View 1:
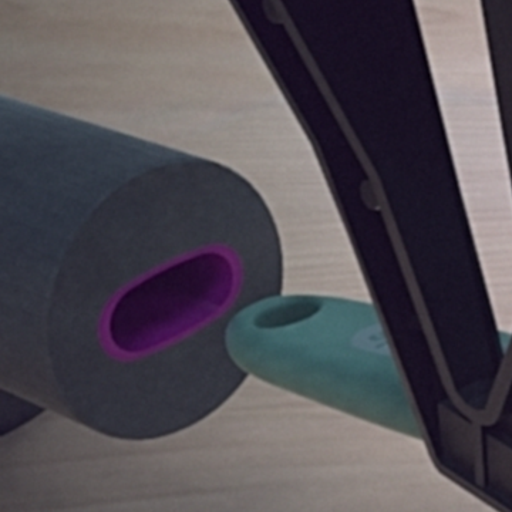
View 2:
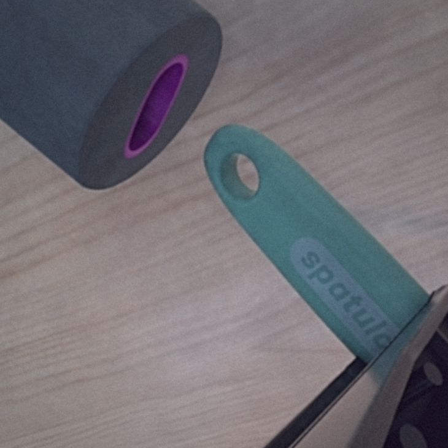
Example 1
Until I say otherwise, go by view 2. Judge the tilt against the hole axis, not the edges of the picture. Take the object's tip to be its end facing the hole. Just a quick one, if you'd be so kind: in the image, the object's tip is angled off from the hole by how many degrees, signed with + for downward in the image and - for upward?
-7°
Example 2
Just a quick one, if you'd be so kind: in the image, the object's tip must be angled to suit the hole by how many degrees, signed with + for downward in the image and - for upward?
+7°
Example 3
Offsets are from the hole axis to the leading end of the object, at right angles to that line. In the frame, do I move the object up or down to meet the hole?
down
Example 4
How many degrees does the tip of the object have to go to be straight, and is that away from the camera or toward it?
4°, toward the camera
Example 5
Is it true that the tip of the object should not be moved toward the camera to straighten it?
No
